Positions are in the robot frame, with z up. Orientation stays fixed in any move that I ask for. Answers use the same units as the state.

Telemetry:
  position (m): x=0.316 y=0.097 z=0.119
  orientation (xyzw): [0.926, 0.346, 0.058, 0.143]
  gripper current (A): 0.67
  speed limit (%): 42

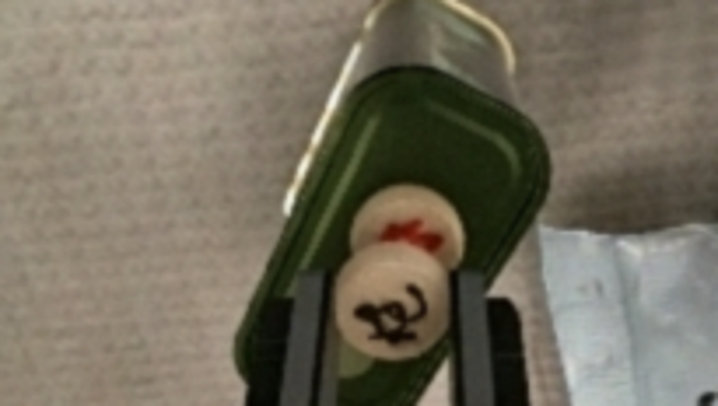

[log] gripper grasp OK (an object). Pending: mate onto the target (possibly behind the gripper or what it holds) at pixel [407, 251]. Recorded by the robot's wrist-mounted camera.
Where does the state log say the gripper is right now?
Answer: x=0.316 y=0.097 z=0.119
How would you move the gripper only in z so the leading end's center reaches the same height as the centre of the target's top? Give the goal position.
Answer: x=0.316 y=0.097 z=0.111
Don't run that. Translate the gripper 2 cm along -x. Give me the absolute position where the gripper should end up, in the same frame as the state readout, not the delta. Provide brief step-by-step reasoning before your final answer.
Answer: Now at x=0.316 y=0.097 z=0.119
Move by x=-0.020 y=0.000 z=0.000
x: 0.316 - 0.020 = 0.296
y: 0.097 + 0.000 = 0.097
z: 0.119 + 0.000 = 0.119
Final answer: x=0.296 y=0.097 z=0.119
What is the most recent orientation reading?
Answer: [0.926, 0.346, 0.058, 0.143]
